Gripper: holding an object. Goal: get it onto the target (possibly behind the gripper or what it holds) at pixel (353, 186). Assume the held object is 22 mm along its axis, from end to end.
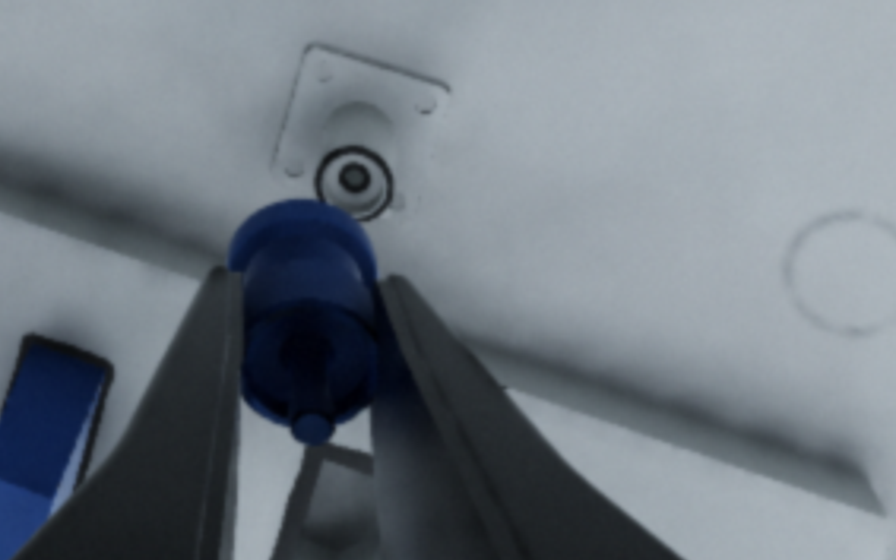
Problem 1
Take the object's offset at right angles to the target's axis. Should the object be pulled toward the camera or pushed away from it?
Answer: pulled
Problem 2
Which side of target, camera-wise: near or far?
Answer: Far.
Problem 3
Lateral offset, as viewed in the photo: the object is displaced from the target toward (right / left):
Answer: Left
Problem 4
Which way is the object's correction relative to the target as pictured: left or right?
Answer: Right
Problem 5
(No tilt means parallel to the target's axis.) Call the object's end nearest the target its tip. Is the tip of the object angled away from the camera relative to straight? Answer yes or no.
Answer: no
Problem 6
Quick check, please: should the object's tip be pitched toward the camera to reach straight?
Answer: No
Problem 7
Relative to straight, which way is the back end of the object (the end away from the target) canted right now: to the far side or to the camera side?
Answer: Far side
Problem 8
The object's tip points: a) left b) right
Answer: a
